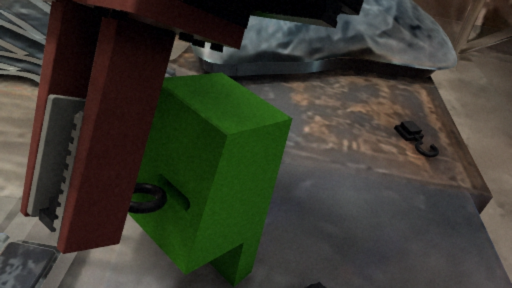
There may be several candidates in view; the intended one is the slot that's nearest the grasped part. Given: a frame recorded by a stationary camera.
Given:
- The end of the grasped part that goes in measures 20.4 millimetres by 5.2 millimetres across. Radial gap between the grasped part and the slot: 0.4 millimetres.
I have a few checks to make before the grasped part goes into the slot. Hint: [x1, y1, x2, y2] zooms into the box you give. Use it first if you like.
[40, 98, 230, 288]
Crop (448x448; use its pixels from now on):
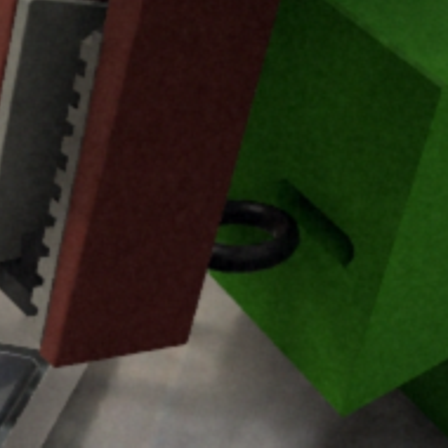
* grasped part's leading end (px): (289, 219)
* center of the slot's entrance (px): (313, 221)
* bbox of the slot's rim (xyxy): [276, 178, 354, 266]
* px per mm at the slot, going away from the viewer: 3.5
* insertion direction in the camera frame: [0.64, -0.19, 0.75]
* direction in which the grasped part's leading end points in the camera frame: [0.65, -0.15, 0.75]
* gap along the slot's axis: 2.6 mm
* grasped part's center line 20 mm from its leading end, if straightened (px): (183, 255)
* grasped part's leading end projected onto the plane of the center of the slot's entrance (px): (301, 215)
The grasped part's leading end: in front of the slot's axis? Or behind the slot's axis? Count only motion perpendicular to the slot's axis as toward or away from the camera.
behind
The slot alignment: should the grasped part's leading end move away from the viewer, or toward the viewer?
toward
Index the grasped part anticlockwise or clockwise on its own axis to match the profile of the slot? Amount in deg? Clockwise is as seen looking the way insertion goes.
13° clockwise
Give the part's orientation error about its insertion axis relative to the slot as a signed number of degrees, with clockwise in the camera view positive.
-13°
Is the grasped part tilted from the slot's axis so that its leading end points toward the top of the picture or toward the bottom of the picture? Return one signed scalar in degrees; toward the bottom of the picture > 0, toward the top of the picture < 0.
2
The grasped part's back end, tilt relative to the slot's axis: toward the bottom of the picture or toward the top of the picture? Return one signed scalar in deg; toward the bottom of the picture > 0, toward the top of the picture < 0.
-2
